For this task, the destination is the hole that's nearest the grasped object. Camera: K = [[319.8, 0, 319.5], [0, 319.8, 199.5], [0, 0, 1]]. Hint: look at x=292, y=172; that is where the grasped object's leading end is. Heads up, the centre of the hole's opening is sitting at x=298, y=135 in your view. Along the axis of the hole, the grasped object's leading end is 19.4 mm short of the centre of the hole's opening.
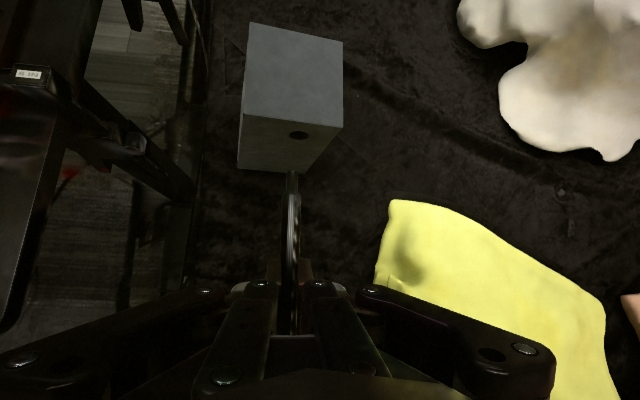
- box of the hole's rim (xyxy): [288, 131, 308, 139]
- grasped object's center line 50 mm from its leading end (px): x=288, y=269
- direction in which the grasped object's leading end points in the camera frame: [0.02, -0.99, 0.15]
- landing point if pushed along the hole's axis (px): x=293, y=137
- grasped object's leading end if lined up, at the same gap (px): x=297, y=170
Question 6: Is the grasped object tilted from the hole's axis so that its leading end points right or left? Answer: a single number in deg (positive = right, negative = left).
0
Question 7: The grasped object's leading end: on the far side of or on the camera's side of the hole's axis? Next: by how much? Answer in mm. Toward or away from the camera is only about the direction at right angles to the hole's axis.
far side, 2.9 mm
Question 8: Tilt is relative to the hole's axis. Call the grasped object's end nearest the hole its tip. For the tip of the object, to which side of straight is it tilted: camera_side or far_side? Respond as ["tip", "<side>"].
["tip", "camera_side"]
